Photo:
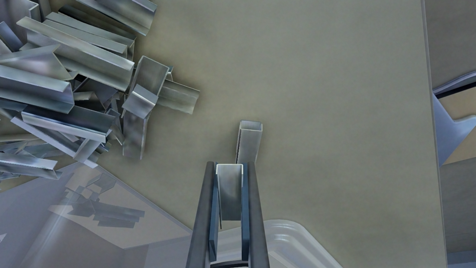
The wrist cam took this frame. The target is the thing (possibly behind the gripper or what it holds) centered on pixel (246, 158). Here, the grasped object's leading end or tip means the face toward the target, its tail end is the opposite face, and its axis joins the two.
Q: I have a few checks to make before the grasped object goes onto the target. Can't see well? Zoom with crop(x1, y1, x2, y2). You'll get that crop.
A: crop(180, 110, 320, 250)
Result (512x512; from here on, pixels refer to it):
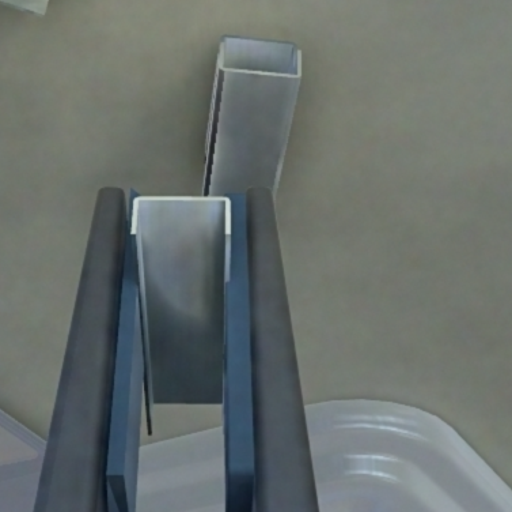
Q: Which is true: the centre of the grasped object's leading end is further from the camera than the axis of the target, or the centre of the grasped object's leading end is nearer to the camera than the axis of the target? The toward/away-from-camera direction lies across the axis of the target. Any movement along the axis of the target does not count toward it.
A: nearer
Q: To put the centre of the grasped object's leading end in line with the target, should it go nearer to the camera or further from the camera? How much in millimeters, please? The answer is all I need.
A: 1.6 mm further
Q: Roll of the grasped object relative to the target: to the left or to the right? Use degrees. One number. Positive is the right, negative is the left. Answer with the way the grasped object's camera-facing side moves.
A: -5
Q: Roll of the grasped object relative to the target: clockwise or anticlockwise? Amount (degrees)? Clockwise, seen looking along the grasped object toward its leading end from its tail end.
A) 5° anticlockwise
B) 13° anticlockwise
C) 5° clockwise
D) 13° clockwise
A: A
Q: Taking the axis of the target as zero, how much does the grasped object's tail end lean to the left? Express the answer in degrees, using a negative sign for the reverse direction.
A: -3
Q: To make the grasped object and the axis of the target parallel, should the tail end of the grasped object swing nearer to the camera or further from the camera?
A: further
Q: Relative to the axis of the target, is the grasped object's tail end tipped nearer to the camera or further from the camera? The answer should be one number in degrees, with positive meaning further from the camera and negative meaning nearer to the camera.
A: -4
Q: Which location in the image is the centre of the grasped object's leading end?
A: [185, 310]
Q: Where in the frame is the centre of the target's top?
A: [243, 175]
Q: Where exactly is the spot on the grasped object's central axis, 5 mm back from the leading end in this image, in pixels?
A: [184, 339]
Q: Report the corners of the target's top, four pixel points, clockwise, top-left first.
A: [217, 69], [302, 77], [264, 261], [194, 254]
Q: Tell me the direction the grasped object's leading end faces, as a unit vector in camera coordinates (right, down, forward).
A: [0.00, -0.67, 0.74]
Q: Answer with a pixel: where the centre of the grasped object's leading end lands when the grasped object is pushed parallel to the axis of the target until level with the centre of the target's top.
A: [197, 166]
